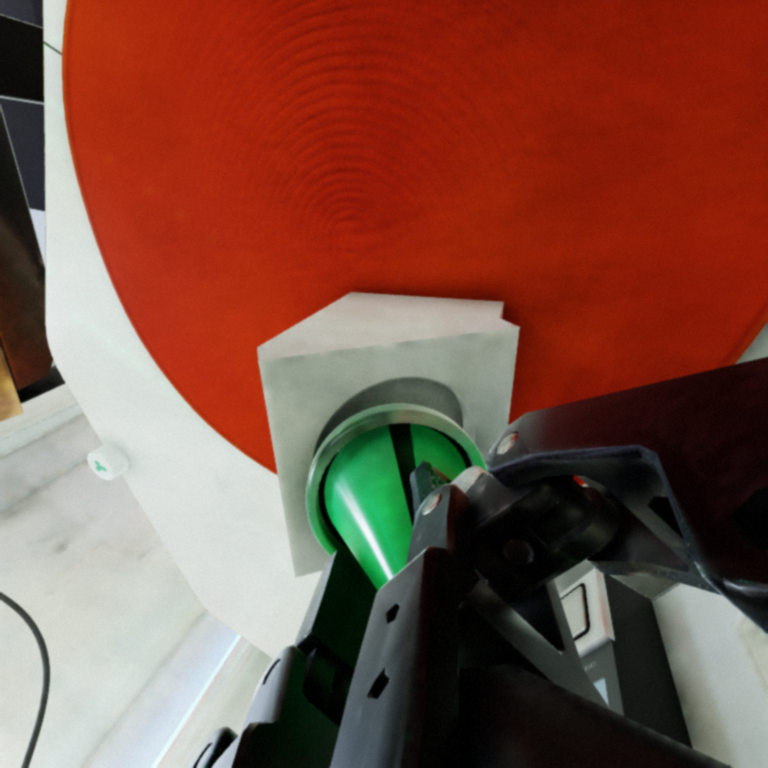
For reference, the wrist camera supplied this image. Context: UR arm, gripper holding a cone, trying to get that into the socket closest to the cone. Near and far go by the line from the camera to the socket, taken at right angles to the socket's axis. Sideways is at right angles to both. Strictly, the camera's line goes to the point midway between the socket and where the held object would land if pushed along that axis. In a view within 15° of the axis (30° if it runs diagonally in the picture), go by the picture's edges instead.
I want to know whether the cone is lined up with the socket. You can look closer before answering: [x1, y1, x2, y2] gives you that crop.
[210, 300, 590, 680]
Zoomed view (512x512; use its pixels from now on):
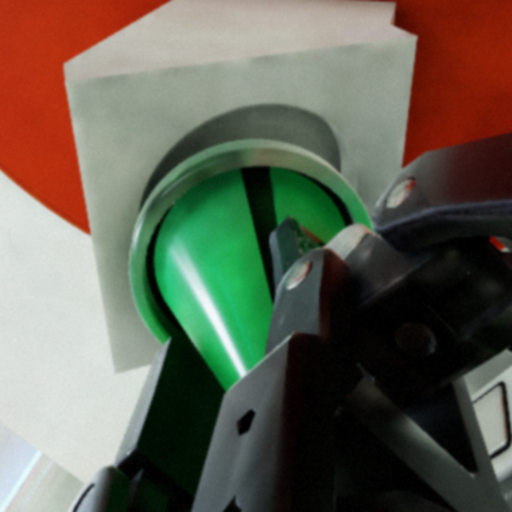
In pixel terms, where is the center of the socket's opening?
[254, 210]
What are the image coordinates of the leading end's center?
[251, 252]
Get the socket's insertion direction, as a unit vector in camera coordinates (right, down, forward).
[-0.30, -0.39, 0.87]
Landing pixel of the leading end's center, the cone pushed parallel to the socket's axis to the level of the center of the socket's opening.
[241, 233]
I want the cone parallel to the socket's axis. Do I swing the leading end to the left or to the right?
Left
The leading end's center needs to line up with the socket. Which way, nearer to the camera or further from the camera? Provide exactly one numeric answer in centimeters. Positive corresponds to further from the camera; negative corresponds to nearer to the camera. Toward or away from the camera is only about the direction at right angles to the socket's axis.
-0.52
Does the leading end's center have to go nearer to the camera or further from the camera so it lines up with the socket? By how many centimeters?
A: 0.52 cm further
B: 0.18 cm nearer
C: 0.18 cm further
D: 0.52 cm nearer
D
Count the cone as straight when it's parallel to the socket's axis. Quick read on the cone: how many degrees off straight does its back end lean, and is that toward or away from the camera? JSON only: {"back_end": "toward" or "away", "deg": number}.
{"back_end": "toward", "deg": 15}
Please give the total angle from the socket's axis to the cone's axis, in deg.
16
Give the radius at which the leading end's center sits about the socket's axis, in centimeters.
0.87
